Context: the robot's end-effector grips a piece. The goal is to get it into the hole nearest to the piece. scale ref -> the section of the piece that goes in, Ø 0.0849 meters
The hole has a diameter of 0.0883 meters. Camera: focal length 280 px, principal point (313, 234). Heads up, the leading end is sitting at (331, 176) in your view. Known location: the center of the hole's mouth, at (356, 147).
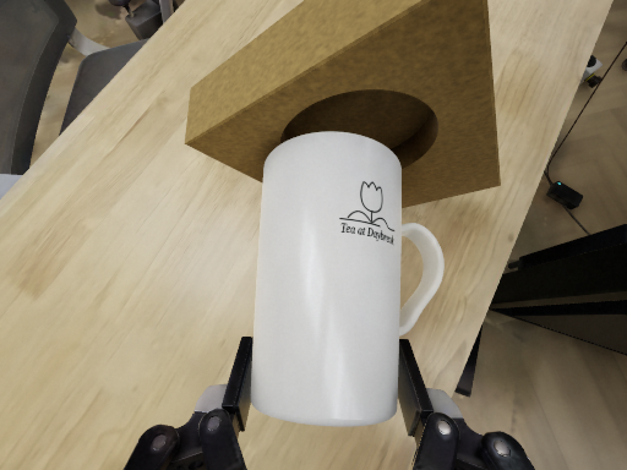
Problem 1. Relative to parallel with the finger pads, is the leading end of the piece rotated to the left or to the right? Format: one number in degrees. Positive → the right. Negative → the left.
+3
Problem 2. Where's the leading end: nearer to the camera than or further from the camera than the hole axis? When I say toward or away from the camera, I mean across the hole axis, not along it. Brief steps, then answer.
Leading end at (331, 176), hole at (356, 147)
Gap along the axis ≈ 8.7 mm
Pushed straight in, it lands at (330, 164)
Its miss has a component of 13.9 px further from the camera
Scale that way ≈ 0.88 px/mm
Offset = 13.9 / 0.88 = 15.8 mm
Answer: Further
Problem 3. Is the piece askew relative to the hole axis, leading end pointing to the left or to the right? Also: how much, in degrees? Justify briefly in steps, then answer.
Leading end at (331, 176)
50 mm back along its center line: (328, 251)
If it were straight, that would be at (335, 253)
The difference has a component of 6.1 px to the left
At about 1.72 px/mm, that's 6.1 / 1.72 = 3.5 mm
Its rear end leans asin(3.5 / 50) = 4° that way, so its leading end points to the right
Answer: Right, 4°
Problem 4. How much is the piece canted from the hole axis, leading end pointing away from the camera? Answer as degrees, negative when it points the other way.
+5
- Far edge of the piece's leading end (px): (335, 206)
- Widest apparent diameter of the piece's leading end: 137 px
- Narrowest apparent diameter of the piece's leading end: 76 px
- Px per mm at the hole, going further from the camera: 1.0
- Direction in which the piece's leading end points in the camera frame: [0.05, -0.94, 0.35]
